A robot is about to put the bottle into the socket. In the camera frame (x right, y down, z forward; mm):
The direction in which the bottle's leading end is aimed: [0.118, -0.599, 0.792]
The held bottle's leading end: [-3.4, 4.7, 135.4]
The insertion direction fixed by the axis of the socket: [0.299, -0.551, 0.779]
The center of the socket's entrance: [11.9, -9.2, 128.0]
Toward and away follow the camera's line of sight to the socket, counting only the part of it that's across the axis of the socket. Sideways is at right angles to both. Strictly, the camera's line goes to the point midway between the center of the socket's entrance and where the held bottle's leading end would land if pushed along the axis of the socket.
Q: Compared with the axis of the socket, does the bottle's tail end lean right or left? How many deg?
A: 11° right

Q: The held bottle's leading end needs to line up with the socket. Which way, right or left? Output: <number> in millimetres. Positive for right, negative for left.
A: 7.5

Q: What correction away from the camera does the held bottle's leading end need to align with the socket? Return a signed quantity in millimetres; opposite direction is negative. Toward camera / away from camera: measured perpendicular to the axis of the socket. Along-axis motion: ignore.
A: -19.5
